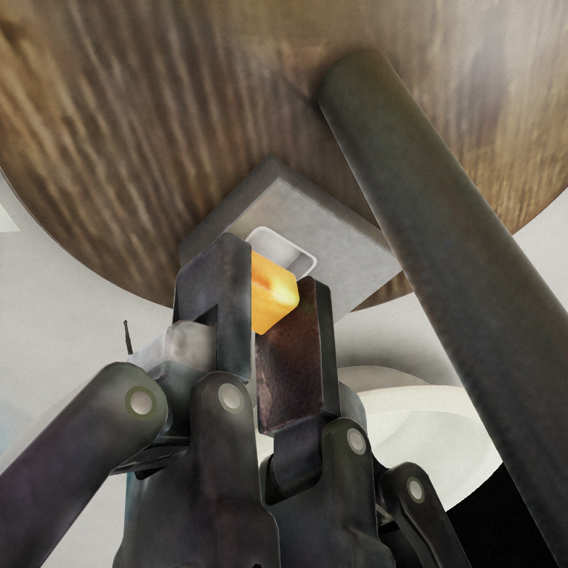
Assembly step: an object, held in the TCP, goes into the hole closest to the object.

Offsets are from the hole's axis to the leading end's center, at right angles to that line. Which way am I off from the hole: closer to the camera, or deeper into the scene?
Closer to the camera.
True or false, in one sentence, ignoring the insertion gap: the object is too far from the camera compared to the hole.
False, it is not too far from the camera.
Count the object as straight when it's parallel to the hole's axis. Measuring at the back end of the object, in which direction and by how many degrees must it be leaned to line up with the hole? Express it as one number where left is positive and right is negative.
-3.0°
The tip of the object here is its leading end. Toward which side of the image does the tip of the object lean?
Right
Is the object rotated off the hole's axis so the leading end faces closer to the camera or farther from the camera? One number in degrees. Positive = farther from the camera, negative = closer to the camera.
-1.7
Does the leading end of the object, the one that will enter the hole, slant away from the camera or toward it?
toward
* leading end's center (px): (251, 274)
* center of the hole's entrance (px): (271, 265)
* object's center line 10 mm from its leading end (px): (257, 303)
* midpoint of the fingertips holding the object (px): (256, 280)
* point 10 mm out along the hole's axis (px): (279, 291)
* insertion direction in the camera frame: [-0.23, -0.72, 0.66]
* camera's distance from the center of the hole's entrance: 16.9 cm
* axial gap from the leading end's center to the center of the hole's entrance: 7.4 mm
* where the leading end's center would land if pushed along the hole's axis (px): (245, 254)
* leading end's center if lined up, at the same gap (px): (277, 284)
